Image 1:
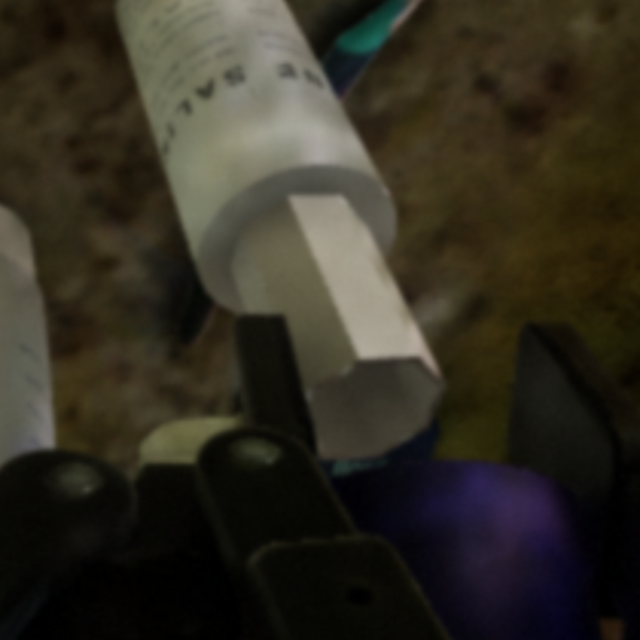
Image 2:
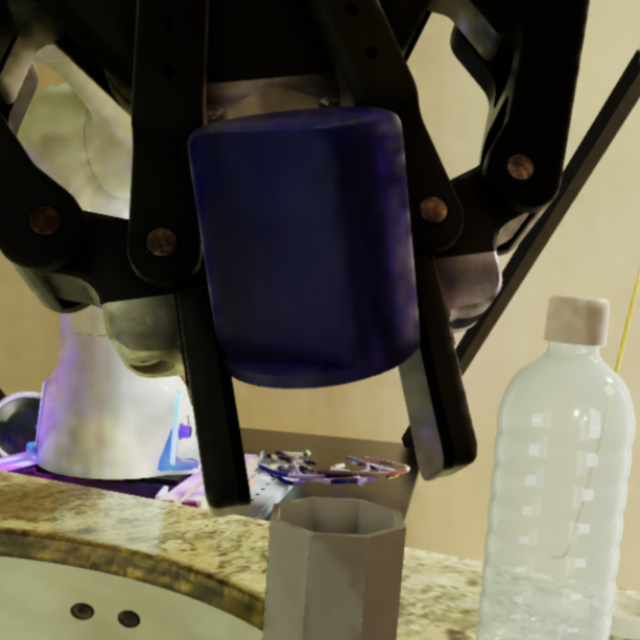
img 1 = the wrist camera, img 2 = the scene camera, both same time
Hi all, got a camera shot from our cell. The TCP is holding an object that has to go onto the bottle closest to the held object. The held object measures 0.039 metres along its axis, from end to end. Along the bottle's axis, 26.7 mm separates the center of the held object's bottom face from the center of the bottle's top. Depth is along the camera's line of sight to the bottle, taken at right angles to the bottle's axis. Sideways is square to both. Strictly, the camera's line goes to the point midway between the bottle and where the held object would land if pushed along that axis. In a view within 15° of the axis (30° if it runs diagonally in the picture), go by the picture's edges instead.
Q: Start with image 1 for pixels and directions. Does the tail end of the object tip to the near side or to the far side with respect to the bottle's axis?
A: far side

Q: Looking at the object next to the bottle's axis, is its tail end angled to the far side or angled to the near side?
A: far side

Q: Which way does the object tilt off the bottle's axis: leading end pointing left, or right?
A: right

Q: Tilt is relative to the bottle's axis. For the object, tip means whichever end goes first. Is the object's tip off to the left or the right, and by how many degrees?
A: The right, 17°

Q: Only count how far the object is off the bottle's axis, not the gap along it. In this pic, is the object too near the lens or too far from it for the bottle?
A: Too near
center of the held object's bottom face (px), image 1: (429, 516)
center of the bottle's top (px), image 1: (369, 410)
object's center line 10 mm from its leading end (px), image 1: (437, 599)
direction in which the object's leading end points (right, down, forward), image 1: [0.03, -0.80, 0.60]
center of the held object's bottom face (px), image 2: (320, 348)
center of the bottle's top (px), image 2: (338, 515)
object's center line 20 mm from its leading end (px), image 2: (307, 236)
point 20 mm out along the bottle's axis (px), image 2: (347, 397)
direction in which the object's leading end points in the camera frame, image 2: [0.08, 0.90, 0.42]
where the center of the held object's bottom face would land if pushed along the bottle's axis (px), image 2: (310, 495)
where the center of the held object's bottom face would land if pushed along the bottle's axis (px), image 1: (358, 356)

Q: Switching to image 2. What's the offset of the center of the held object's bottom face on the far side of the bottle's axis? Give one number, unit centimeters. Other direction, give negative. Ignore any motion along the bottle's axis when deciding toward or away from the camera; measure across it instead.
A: 1.14

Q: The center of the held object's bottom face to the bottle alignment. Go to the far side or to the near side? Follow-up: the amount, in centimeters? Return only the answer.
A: 1.14 cm to the near side
